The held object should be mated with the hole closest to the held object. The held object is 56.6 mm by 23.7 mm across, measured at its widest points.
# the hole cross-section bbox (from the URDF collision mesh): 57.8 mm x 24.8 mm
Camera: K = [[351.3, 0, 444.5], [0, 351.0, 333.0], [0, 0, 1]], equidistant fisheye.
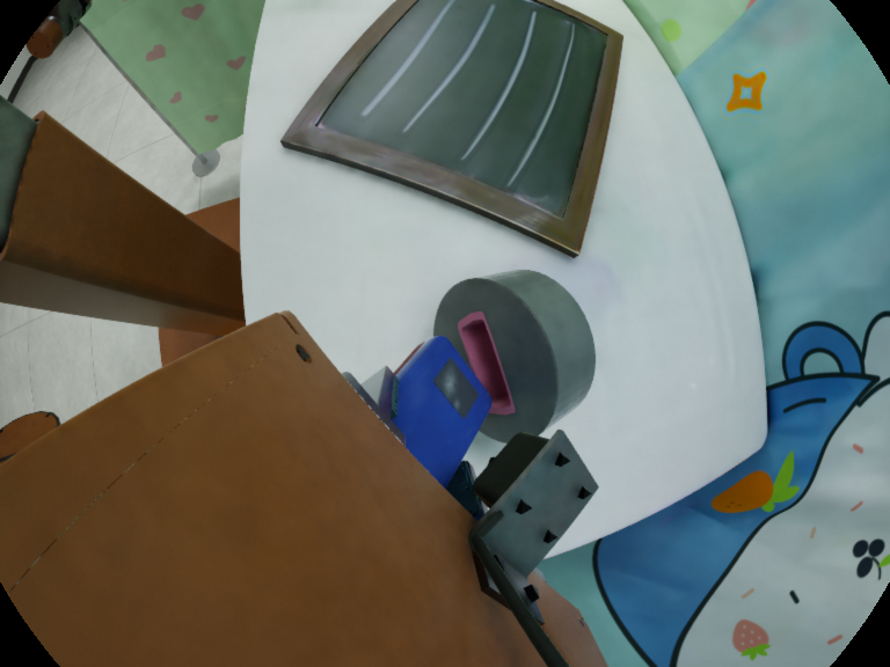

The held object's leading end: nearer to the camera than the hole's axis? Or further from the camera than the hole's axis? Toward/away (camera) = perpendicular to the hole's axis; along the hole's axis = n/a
Further
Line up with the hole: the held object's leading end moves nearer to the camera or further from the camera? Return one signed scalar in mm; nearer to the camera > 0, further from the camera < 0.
3.4
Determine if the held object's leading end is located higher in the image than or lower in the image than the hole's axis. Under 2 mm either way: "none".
Higher
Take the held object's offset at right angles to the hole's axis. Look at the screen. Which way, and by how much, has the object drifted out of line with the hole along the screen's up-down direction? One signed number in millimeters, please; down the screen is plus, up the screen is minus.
-3.6 mm
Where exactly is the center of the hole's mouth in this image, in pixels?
[485, 365]
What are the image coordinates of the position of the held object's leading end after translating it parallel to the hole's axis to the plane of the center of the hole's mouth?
[479, 361]
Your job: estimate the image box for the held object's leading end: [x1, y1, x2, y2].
[424, 335, 489, 402]
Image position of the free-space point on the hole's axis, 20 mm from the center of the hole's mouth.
[461, 375]
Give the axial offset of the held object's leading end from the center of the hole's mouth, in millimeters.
18.3 mm
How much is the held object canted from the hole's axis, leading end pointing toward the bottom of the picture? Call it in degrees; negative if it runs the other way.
-24.5
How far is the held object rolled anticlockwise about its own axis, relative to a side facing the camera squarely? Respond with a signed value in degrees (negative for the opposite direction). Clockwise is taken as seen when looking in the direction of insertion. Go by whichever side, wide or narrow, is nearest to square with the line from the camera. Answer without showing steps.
-26.4
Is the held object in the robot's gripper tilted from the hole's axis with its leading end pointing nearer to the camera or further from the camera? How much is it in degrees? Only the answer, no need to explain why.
Further, 11.2°
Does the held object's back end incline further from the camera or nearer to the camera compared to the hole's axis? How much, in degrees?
Nearer, 11.2°
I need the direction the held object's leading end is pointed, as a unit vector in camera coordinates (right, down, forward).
[0.45, -0.55, 0.71]
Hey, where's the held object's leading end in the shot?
[458, 370]
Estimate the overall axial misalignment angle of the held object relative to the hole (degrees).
26.8°
